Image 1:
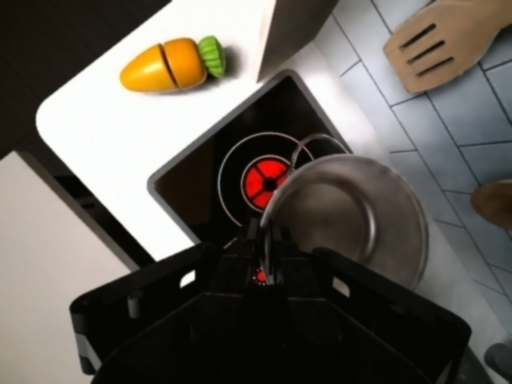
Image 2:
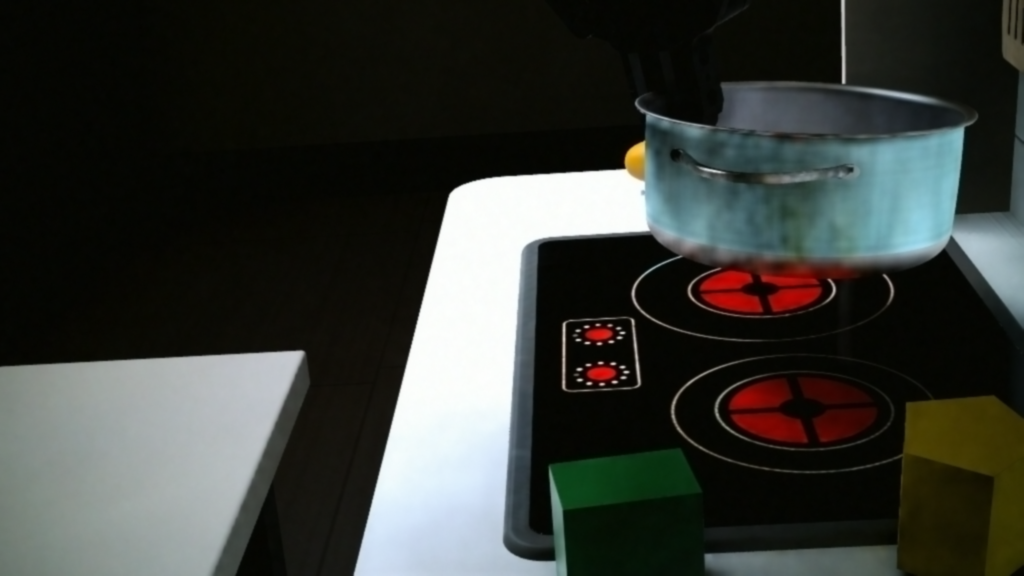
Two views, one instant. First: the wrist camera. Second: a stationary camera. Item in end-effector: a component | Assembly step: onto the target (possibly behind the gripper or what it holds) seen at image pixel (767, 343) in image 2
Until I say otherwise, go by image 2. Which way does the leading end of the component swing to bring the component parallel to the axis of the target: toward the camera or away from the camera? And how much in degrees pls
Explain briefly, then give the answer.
If it were straight, the component would be seen about 70° from end-on
It's seen about 76° from end-on
Its rear end leans 76 - 70 = 6° away from the camera, so its leading end points toward the camera
Final answer: away, 6°

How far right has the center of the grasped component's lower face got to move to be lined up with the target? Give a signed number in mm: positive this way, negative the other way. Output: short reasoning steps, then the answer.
Leading end at [794, 245], target at [767, 343]
Gap along the axis ≈ 38.8 mm
Pushed straight on, it lands at [794, 340]
Its miss has a component of 26.6 px right
Scale that way ≈ 2.65 px/mm
Offset = 26.6 / 2.65 = 10.0 mm
Final answer: -10.0

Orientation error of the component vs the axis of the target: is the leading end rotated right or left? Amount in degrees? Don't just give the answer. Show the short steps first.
Leading end at [794, 245]
50 mm back along its center line: [802, 113]
If it were straight, that would be at [793, 115]
The difference has a component of 8.8 px right
At about 2.81 px/mm, that's 8.8 / 2.81 = 3.1 mm
Its rear end leans asin(3.1 / 50) = 4° that way, so its leading end points left
Final answer: left, 4°

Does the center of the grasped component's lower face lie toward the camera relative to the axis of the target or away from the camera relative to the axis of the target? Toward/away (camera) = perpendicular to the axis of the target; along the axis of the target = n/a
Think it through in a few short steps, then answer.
Image 2: leading end at [794, 245], target at [767, 343]
Image 1: leading end at [317, 230], target at [297, 226]
Let g be the gap along the axis, d the offset away from image 2's camera, and s the offset to the right in image 2
s ≈ 10.1 mm
In image 2 it looks 36.4 mm out along the axis: 0.91 g + 0.41 d = 36.4
In image 1 it looks 15.4 mm out along the axis: 0.38 g - 0.89 d + 0.26 s = 15.4
Solving: g = 39.0 mm, d = 2.3 mm
Final answer: away
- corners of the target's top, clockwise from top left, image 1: [149, 184], [289, 72], [422, 262], [304, 358]
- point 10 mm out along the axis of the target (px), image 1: [300, 229]
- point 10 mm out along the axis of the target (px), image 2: [767, 319]
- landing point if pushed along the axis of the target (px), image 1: [304, 220]
